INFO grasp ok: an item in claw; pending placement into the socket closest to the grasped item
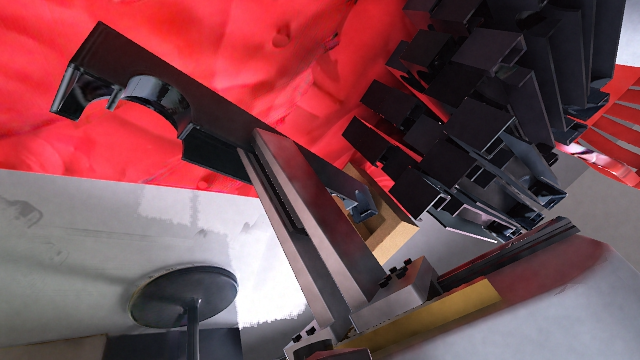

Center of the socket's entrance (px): (364, 217)
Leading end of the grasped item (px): (362, 204)
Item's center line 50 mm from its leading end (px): (330, 189)
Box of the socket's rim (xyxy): [346, 194, 386, 242]
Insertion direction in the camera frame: [0.72, 0.31, 0.62]
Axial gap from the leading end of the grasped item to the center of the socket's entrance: 3.0 mm
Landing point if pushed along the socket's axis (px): (364, 205)
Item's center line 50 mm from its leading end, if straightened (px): (324, 189)

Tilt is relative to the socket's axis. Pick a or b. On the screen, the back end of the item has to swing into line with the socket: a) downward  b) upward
a

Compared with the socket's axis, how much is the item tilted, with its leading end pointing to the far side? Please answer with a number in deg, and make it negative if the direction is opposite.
7

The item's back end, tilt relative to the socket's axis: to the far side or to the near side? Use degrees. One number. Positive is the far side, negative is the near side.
-7

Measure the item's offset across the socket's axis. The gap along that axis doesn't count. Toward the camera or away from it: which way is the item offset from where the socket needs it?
Away

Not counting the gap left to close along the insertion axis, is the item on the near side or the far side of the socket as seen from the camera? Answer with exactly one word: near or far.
far

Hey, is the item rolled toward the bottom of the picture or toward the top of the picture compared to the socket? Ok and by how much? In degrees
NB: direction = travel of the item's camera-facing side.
Down, 17°

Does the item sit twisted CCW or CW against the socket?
It sits twisted 17° CW.

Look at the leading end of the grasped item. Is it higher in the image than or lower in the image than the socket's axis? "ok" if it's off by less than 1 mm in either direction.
Higher

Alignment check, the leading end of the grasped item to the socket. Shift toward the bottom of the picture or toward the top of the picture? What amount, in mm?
Down, 10.1 mm
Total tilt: 7°
